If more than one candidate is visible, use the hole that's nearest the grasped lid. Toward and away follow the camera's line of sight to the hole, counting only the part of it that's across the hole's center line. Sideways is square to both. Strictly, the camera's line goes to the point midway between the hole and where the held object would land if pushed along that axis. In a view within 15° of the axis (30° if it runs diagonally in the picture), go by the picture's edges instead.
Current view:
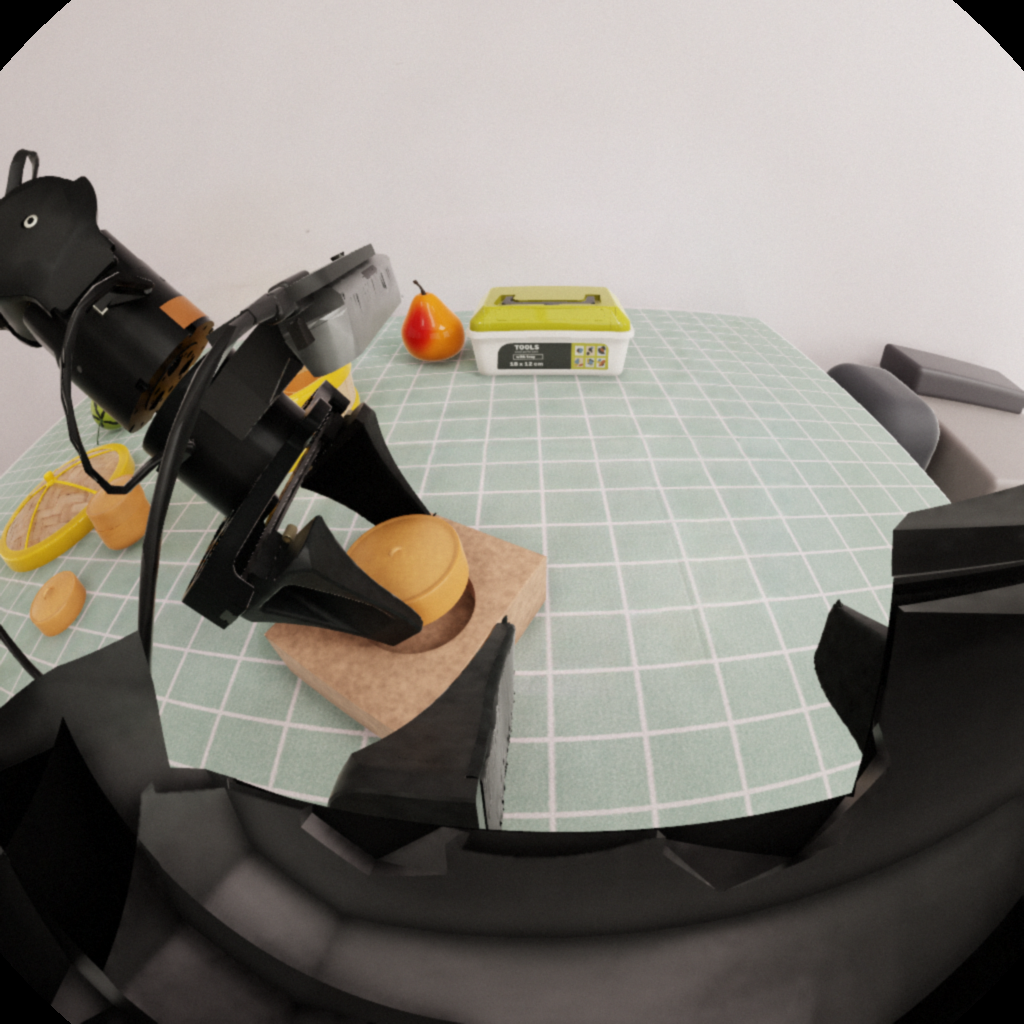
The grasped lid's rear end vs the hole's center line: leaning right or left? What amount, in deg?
left, 6°

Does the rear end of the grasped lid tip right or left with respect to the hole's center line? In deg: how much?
left, 6°

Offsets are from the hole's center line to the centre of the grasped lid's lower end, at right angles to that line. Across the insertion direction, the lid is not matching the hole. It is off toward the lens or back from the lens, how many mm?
Back from the lens, 4.2 mm.

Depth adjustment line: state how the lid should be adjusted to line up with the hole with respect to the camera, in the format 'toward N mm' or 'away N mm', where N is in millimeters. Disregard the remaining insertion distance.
toward 4.2 mm

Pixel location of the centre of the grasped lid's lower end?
(409, 581)

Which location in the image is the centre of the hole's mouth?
(414, 602)

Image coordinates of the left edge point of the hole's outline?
(356, 619)

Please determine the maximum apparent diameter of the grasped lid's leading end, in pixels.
122 px

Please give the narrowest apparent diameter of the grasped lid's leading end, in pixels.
86 px

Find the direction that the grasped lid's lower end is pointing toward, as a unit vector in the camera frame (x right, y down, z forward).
[0.16, 0.75, 0.65]

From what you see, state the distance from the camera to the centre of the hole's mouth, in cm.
24.1 cm

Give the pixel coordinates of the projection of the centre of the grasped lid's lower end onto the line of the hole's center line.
(409, 587)

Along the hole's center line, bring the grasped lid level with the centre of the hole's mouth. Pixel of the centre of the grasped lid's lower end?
(413, 595)

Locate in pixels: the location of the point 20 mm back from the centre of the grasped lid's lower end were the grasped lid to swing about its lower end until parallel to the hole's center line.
(400, 553)
